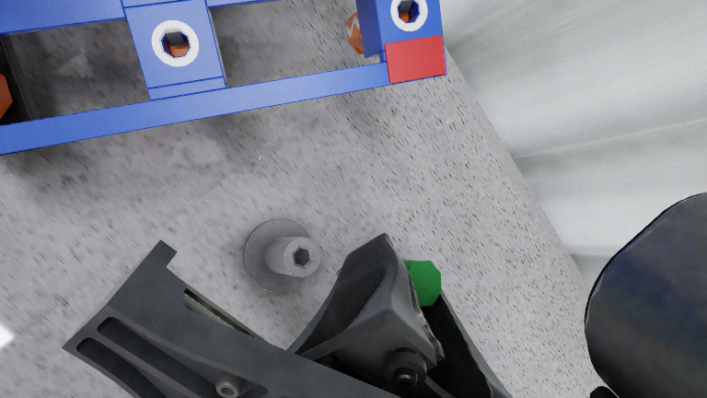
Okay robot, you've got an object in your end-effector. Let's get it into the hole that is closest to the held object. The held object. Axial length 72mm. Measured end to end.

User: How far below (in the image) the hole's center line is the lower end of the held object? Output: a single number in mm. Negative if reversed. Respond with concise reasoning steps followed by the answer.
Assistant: Leading end at (338, 273), hole at (303, 257)
Gap along the axis ≈ 25.8 mm
Pushed straight in, it lands at (317, 270)
Its miss has a component of 11.5 px toward the bottom of the picture
Scale that way ≈ 1.81 px/mm
Offset = 11.5 / 1.81 = 6.4 mm
Final answer: +6.4

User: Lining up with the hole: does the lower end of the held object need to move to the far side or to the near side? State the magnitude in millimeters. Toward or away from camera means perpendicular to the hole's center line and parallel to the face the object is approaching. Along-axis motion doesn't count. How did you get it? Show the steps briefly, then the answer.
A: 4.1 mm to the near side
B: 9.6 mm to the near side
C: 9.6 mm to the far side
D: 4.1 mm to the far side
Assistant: Leading end at (338, 273), hole at (303, 257)
Gap along the axis ≈ 25.8 mm
Pushed straight in, it lands at (317, 270)
Its miss has a component of 15.7 px to the far side
Scale that way ≈ 1.63 px/mm
Offset = 15.7 / 1.63 = 9.6 mm
Final answer: B

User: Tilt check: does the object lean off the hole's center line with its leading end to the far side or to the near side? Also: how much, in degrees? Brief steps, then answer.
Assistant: Leading end at (338, 273)
50 mm back along its center line: (391, 279)
If it were straight, that would be at (397, 281)
The difference has a component of 6.2 px to the near side
At about 2.01 px/mm, that's 6.2 / 2.01 = 3.1 mm
Its back end leans asin(3.1 / 50) = 4° that way, so its leading end points to the far side
Final answer: Far side, 4°

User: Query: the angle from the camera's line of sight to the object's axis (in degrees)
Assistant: 25°

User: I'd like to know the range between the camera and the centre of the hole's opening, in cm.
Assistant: 23.3 cm

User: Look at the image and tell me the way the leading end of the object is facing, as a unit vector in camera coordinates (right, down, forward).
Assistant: [-0.45, 0.11, 0.89]
